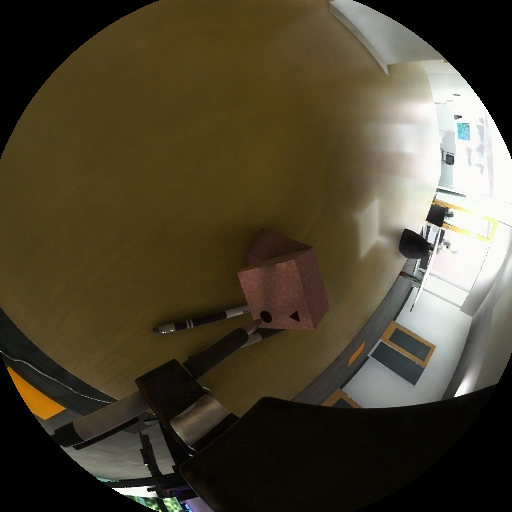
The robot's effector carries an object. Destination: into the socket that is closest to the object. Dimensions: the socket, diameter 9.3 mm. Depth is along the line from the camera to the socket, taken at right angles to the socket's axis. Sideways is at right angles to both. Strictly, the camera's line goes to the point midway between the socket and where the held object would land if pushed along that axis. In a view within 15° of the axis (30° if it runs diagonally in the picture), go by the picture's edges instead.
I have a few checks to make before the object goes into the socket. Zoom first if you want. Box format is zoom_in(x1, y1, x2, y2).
zoom_in(210, 270, 310, 370)
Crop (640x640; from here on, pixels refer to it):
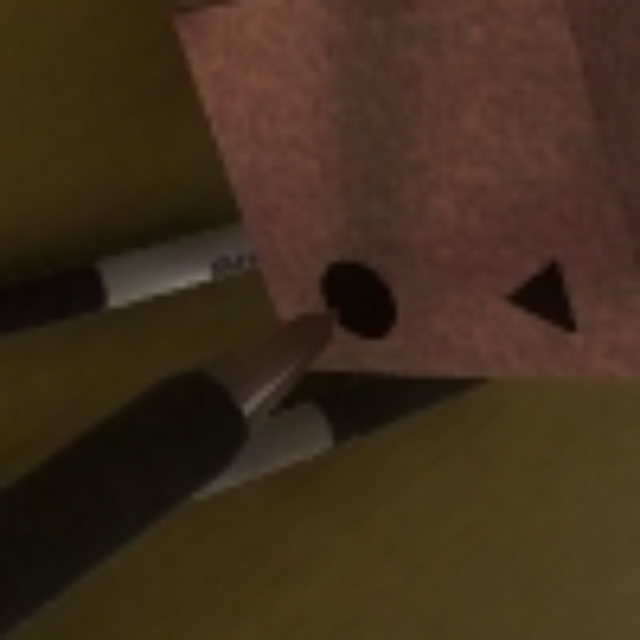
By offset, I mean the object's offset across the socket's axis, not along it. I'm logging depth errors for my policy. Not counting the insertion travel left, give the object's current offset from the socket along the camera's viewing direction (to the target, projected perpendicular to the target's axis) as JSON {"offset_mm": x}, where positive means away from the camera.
{"offset_mm": -1.8}
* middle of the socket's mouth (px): [358, 300]
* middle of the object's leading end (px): [336, 312]
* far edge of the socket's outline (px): [334, 319]
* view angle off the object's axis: 50°
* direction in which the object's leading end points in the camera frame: [0.62, -0.25, 0.75]
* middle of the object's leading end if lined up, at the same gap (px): [330, 322]
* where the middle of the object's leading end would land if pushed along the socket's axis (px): [364, 289]
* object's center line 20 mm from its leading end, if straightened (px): [200, 417]
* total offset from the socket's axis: 1.8 mm
